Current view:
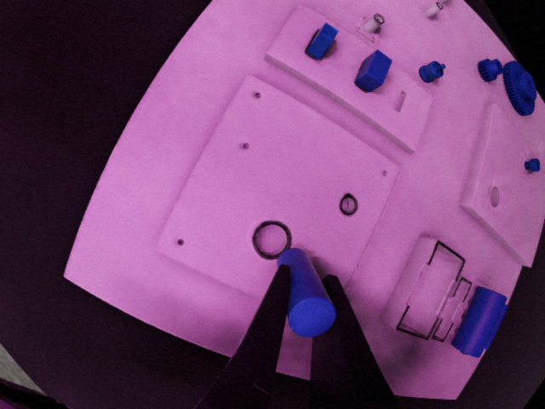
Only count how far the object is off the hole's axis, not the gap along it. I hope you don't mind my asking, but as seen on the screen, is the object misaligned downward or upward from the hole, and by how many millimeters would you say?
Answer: Downward, 8.1 mm
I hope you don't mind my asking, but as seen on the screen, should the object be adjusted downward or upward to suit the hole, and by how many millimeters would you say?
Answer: Upward, 8.1 mm
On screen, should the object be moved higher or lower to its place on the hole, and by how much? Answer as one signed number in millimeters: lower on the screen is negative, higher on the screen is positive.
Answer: +8.1 mm
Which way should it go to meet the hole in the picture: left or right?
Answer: Left
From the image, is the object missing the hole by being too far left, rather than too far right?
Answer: No
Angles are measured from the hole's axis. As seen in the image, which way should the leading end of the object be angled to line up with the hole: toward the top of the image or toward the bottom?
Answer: bottom
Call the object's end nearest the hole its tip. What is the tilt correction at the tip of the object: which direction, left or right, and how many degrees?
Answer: Left, 8°
